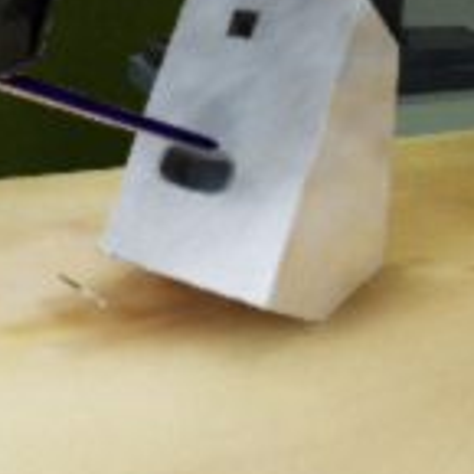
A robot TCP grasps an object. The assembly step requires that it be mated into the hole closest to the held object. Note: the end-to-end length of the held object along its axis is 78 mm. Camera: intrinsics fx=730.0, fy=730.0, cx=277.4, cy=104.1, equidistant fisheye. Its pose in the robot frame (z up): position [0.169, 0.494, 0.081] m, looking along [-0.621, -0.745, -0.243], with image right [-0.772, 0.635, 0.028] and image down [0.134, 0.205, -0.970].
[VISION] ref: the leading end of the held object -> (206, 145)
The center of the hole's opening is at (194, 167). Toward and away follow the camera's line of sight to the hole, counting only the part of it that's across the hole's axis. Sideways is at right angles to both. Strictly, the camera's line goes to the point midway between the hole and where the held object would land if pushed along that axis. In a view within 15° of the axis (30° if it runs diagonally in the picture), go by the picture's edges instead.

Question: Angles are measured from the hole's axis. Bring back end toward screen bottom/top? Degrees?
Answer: Toward screen top, 9°

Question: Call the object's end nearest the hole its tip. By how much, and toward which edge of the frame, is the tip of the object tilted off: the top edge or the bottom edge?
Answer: 9° toward the top edge

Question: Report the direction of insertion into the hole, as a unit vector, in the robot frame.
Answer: [-0.79, -0.30, -0.53]

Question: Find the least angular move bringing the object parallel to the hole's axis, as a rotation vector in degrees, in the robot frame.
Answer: [-2, -8, 7]

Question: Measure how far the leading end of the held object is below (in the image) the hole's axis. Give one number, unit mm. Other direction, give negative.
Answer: -5.1

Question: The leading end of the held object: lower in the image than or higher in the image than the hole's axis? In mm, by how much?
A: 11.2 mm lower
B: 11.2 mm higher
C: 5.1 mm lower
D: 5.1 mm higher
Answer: D

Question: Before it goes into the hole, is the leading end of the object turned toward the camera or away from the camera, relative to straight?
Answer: toward

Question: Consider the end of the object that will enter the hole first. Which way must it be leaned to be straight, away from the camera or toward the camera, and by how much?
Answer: Away from the camera, 7°
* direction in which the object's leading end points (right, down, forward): [0.57, 0.25, 0.78]
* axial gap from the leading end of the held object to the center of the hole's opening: 0.2 mm
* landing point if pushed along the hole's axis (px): (206, 145)
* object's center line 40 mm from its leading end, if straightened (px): (81, 67)
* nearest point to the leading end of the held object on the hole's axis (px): (193, 167)
